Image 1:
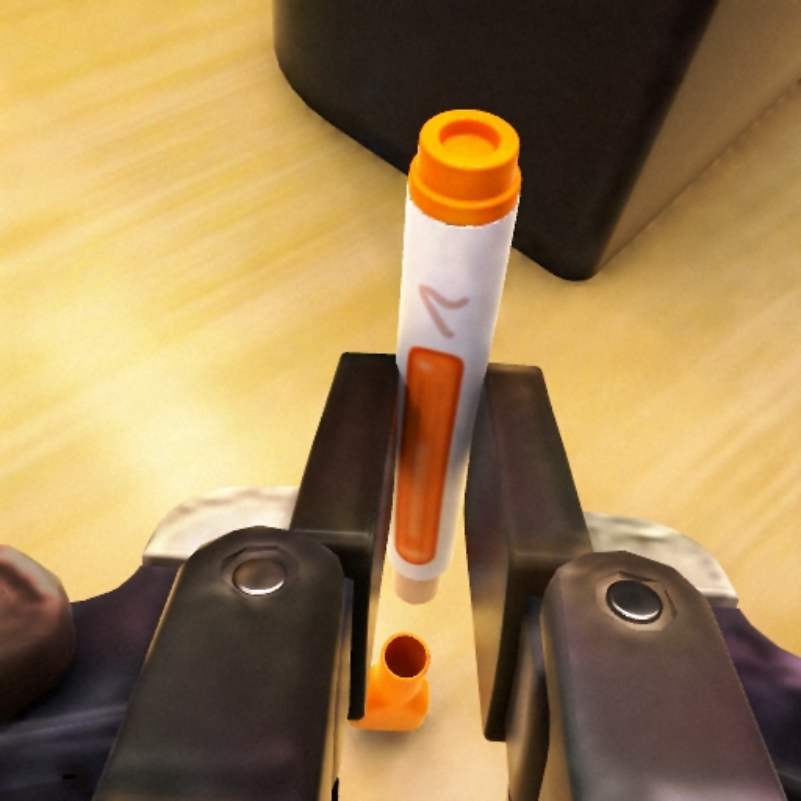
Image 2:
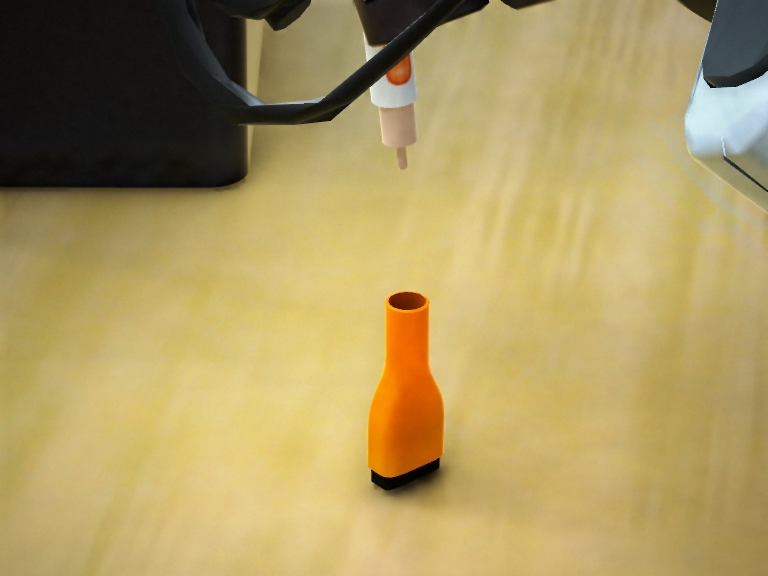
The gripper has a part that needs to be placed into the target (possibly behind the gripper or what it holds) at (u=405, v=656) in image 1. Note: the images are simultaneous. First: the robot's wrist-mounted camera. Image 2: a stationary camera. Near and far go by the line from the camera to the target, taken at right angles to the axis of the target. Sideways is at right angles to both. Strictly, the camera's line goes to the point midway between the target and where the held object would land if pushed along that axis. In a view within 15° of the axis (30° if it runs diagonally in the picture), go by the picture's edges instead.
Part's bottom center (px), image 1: (413, 601)
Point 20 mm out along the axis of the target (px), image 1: (418, 624)
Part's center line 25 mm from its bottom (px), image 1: (423, 530)
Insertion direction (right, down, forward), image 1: [-0.11, 0.55, 0.83]
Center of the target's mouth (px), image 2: (407, 301)
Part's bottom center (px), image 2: (403, 169)
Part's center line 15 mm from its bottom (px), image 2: (397, 109)
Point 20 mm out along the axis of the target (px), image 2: (408, 224)
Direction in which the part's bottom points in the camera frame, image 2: [0.09, 0.88, 0.46]
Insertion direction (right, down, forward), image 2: [0.00, 0.88, 0.47]
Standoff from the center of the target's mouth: 3.5 cm
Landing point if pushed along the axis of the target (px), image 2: (402, 306)
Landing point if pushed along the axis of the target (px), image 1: (392, 662)
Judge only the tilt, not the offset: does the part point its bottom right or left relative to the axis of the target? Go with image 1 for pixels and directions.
Right
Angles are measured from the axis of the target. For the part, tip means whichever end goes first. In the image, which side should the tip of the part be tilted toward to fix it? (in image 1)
Left
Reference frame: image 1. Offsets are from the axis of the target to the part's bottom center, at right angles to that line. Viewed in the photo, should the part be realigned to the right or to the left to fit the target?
Right
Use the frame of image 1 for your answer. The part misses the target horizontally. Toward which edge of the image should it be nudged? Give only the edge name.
right
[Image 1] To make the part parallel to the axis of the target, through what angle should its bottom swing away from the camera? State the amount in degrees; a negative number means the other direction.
2.2
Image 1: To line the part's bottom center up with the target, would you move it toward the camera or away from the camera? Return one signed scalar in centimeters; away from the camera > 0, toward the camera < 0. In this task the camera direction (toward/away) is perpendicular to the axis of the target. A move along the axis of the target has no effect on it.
0.2
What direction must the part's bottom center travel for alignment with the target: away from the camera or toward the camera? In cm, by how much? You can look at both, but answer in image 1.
0.2 cm away
